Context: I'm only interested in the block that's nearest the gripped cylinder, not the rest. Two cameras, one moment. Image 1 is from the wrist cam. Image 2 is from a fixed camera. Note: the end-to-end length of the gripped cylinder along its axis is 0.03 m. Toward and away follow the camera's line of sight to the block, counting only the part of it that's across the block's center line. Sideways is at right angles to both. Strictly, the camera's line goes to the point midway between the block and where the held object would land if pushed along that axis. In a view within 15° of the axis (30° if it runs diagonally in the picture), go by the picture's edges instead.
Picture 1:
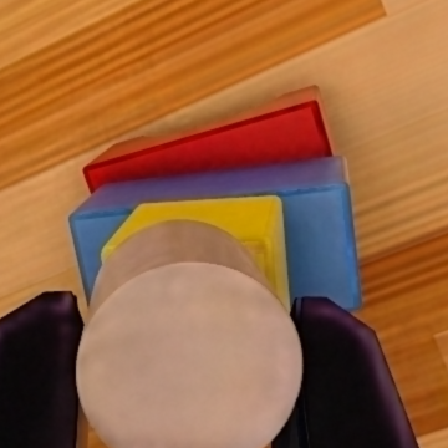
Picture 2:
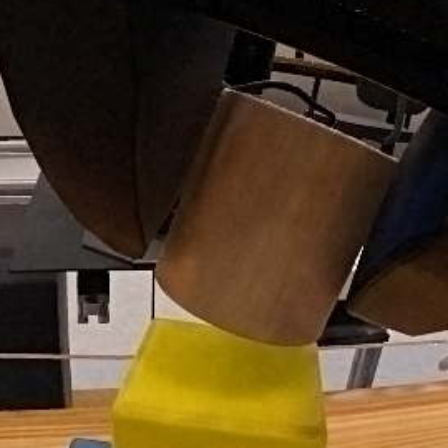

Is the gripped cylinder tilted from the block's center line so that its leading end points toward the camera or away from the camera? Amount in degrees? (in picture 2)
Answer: toward, 6°

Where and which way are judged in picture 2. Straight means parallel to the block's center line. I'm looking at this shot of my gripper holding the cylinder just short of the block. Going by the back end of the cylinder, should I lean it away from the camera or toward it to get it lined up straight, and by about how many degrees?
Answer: Toward the camera, 6°

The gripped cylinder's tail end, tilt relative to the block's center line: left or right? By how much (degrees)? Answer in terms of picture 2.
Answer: right, 14°

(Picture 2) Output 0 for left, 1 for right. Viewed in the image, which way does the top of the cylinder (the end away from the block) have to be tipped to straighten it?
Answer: 0

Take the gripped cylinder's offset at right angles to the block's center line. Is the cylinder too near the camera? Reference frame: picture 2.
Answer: No
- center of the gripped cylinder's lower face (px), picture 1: (180, 304)
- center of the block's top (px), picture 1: (192, 322)
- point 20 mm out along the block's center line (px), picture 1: (170, 379)
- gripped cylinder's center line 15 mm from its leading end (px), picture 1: (185, 334)
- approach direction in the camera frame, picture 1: [0.12, -0.30, 0.95]
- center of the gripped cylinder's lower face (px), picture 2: (238, 300)
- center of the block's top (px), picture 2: (228, 367)
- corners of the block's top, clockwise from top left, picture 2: (152, 312), (318, 335), (330, 438), (108, 407)
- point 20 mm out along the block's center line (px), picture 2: (243, 244)
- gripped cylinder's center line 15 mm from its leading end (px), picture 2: (274, 214)
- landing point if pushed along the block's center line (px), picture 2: (232, 344)
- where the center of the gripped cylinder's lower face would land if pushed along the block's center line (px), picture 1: (188, 285)
